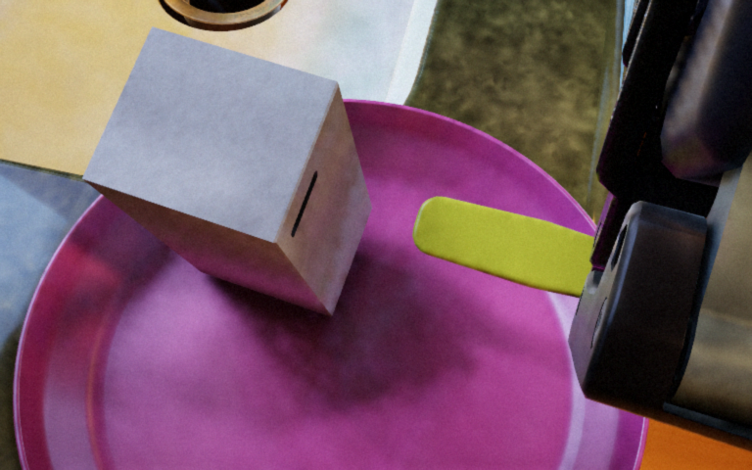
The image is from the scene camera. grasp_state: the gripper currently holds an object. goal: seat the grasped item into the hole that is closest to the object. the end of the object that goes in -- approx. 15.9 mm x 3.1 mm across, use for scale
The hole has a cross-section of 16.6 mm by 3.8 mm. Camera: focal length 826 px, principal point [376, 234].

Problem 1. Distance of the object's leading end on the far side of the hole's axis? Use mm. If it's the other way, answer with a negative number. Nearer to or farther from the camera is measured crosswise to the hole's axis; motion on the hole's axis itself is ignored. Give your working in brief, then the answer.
Leading end at [415, 219], hole at [304, 203]
Gap along the axis ≈ 25.2 mm
Pushed straight in, it lands at [316, 188]
Its miss has a component of 6.9 px away from the camera
Scale that way ≈ 1.04 px/mm
Offset = 6.9 / 1.04 = 6.6 mm
Answer: 6.6
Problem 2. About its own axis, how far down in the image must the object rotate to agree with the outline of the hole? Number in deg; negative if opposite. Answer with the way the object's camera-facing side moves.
-2
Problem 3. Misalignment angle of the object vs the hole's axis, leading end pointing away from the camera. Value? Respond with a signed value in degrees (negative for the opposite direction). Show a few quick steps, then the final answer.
If it were straight, the object would be seen about 83° from end-on
It's seen about 83° from end-on
Its back end leans 83 - 83 = 0°
Answer: 0
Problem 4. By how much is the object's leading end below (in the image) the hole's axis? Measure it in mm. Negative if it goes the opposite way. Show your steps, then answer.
Leading end at [415, 219], hole at [304, 203]
Gap along the axis ≈ 25.2 mm
Pushed straight in, it lands at [316, 188]
Its miss has a component of 18.7 px up in the image
Scale that way ≈ 4.23 px/mm
Offset = 18.7 / 4.23 = 4.4 mm
Answer: -4.4
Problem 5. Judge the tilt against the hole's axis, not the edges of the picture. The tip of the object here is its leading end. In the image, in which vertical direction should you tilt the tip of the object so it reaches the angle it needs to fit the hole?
Up
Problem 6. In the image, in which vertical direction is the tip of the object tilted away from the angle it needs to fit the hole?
Down
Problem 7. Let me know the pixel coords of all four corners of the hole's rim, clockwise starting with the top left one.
[315, 169], [318, 174], [293, 238], [290, 234]
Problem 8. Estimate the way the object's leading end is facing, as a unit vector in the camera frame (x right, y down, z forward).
[-0.95, -0.28, 0.16]
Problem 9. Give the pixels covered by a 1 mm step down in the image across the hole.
4.3
